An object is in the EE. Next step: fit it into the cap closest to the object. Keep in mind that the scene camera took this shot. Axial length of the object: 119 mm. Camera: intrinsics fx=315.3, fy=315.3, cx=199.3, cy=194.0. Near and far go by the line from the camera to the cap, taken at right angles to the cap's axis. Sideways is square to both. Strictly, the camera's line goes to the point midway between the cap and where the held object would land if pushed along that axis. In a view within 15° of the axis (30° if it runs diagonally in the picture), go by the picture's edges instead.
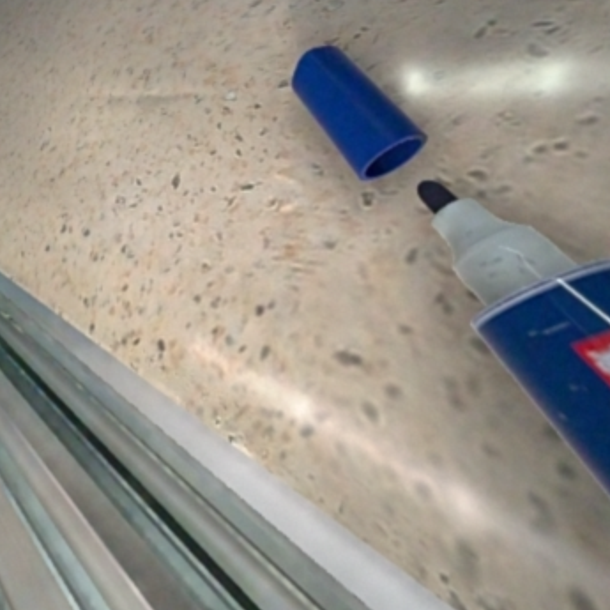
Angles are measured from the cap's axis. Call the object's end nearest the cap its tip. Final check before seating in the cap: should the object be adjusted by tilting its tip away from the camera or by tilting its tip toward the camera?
It should be adjusted by tilting its tip 13° toward the camera.
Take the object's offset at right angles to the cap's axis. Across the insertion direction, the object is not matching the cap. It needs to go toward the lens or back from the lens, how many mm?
Back from the lens, 5.0 mm.
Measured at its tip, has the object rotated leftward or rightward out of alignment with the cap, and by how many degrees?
Leftward, 4°
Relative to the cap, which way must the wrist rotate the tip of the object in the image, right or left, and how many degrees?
Right, 4 degrees
